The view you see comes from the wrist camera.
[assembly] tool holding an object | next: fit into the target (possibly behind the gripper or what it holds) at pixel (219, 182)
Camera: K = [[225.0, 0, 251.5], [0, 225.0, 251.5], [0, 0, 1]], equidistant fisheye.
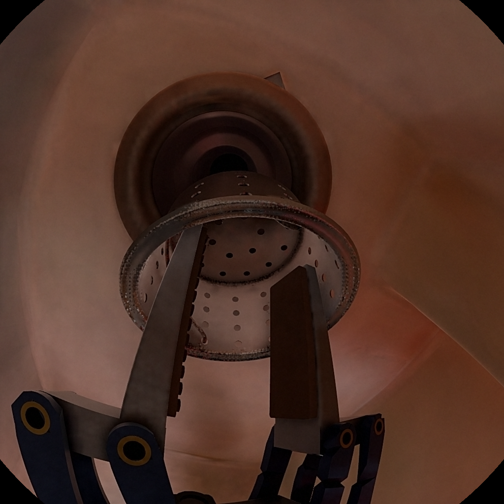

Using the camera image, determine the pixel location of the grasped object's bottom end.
[236, 236]
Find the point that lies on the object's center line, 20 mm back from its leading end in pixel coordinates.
[238, 266]
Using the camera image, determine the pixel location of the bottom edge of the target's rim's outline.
[223, 269]
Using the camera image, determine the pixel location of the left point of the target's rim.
[131, 189]
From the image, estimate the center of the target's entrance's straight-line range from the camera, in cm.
10.8 cm
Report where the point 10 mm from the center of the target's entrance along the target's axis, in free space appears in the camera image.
[217, 184]
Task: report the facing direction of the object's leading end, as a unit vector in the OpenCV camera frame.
[-0.10, -0.63, 0.77]
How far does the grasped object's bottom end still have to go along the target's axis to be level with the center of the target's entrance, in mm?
Can't tell exactly when looking along the axis: probably 0 to 12 mm. A look from the side would help.
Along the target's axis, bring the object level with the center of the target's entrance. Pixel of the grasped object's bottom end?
[236, 230]
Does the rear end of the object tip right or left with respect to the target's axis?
right
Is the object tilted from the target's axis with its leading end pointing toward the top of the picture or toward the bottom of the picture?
up
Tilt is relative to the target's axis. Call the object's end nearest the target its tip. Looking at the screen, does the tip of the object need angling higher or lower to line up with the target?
Lower
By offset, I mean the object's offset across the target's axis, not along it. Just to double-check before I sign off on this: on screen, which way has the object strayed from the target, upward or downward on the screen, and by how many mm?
Downward, 23.7 mm
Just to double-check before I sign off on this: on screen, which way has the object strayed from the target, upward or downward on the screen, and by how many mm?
Downward, 23.7 mm
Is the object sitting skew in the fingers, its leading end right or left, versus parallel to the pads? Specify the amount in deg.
1° left
